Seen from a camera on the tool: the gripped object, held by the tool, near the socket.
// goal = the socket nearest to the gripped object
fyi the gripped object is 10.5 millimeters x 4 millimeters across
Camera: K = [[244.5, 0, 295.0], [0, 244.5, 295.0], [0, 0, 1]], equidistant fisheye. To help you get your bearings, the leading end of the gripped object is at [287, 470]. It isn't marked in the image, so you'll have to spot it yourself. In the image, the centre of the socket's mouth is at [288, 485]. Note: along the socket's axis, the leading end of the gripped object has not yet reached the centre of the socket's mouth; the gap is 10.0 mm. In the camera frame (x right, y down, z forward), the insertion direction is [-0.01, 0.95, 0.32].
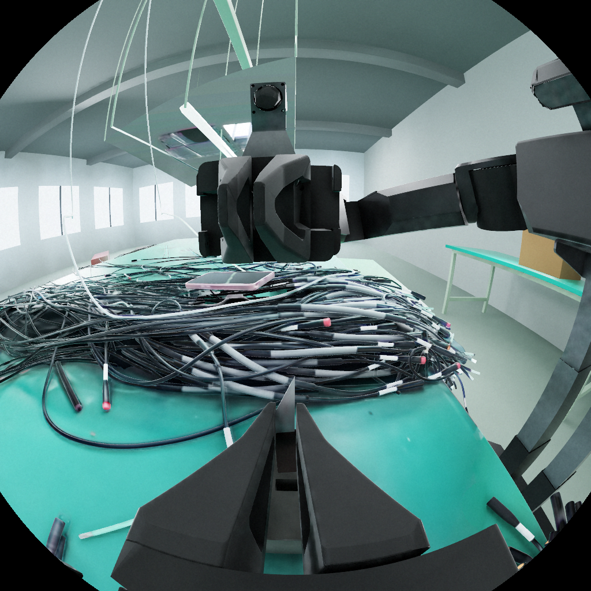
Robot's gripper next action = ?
Swing the gripped object's rear end 2.5° closer to the camera, pivoting on its leading end. Roll it 6.2° clockwise, as seen from its rear end. Move the gripped object 0.4 cm closer to the camera. Then guide it straight in.
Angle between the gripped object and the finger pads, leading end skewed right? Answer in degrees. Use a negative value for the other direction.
0.7
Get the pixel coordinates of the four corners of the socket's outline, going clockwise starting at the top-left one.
[275, 478], [301, 479], [301, 491], [274, 490]
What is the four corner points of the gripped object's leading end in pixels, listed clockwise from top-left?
[277, 468], [296, 467], [297, 472], [277, 474]
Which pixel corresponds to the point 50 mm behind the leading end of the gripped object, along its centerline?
[285, 404]
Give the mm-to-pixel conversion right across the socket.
1.8
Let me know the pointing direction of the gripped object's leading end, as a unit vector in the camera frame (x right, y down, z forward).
[0.00, 0.96, 0.28]
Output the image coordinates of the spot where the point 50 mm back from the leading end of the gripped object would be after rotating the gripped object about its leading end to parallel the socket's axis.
[286, 408]
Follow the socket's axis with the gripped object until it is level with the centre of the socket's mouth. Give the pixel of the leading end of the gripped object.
[287, 479]
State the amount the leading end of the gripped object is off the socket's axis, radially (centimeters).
0.4 cm
